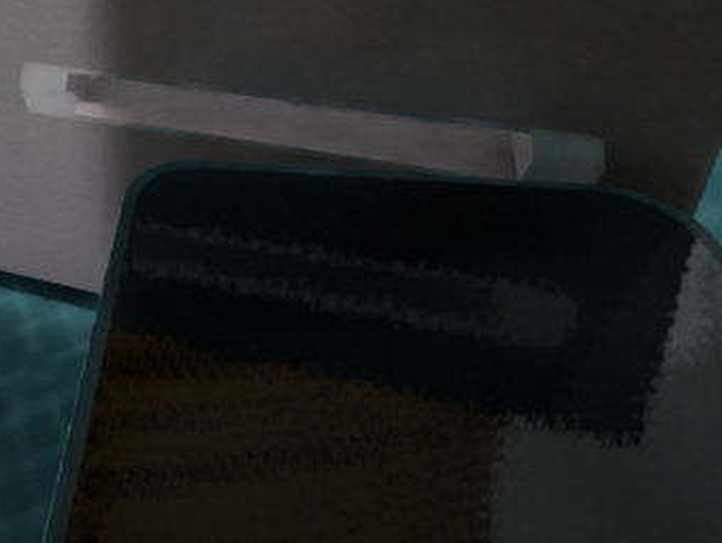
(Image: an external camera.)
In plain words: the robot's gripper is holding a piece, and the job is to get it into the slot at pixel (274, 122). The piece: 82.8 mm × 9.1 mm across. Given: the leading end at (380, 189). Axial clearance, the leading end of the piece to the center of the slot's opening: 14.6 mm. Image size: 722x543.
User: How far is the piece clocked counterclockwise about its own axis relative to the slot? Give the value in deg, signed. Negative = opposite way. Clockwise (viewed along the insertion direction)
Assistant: 1
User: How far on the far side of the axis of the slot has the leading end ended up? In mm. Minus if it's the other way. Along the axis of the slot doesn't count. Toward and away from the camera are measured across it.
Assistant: -0.7
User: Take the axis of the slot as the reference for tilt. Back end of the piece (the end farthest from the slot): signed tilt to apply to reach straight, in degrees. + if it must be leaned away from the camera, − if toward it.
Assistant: 4°
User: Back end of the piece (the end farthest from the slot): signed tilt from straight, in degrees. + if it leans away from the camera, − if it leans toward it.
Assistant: -4°
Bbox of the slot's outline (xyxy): [62, 71, 539, 182]
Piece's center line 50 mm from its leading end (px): (443, 466)
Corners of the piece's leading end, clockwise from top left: (163, 155), (634, 182), (621, 228), (164, 196)
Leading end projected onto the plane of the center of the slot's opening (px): (383, 138)
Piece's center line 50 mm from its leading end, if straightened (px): (364, 466)
